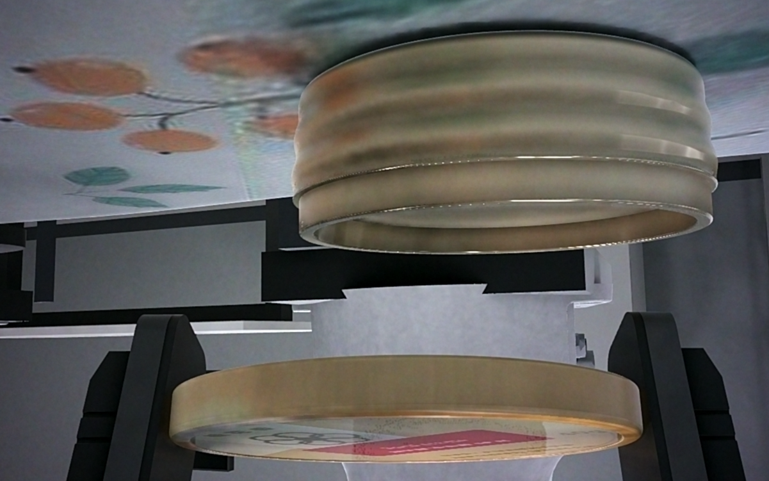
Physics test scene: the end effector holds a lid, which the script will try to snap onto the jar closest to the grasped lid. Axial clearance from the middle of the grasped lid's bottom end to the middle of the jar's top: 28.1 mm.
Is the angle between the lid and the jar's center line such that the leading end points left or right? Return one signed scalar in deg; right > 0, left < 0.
0
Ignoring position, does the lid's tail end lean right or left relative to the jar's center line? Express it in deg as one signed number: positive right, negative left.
0
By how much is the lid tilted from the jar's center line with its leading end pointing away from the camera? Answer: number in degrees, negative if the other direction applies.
13
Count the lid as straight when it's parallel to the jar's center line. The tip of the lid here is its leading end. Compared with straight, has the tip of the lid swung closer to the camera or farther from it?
farther
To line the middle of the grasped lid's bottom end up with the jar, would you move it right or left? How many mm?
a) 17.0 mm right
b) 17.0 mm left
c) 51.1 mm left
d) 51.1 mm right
a
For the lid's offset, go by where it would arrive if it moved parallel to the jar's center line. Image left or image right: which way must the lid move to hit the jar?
Image right
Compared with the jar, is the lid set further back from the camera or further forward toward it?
Further forward
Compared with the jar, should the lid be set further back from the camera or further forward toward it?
Further back
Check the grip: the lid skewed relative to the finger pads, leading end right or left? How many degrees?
0 deg
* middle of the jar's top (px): [500, 234]
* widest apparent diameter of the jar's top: 414 px
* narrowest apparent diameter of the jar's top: 51 px
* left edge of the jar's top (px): [301, 239]
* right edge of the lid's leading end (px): [634, 395]
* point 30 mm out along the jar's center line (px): [506, 405]
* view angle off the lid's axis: 82 deg
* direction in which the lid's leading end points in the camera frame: [-0.01, -0.94, 0.35]
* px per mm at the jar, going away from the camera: 0.7
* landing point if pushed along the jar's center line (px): [402, 230]
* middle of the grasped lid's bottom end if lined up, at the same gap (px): [506, 394]
